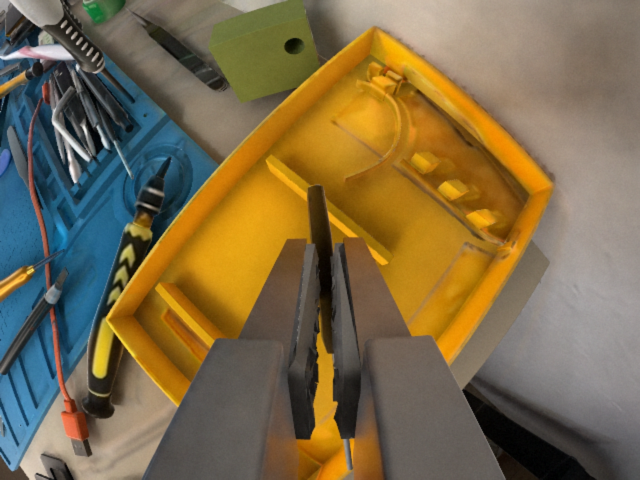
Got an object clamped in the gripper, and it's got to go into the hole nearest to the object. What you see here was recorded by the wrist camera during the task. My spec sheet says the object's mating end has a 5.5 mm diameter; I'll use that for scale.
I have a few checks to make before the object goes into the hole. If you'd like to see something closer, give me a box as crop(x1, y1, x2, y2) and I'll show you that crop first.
crop(120, 0, 480, 360)
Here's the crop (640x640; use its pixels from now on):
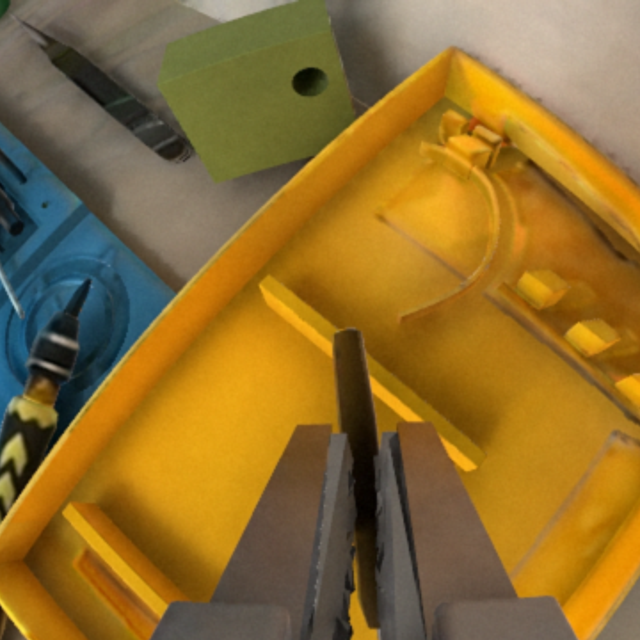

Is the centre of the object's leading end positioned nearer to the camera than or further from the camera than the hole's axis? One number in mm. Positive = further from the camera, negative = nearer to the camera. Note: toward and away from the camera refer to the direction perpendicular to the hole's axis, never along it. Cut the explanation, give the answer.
-1.9

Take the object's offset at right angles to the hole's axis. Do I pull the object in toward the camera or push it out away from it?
Push it out away from the camera, 1.9 mm.

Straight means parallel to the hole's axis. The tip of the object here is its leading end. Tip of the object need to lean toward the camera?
No
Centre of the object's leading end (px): (346, 332)
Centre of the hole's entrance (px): (310, 82)
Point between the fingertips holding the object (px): (365, 482)
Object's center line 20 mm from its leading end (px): (363, 467)
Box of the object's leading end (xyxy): [330, 326, 361, 338]
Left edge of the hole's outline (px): (291, 85)
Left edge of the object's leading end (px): (330, 334)
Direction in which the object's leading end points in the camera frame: [-0.12, -0.98, 0.17]
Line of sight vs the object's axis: 70.0°
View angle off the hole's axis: 32.3°
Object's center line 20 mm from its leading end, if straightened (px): (364, 461)
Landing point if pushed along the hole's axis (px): (310, 75)
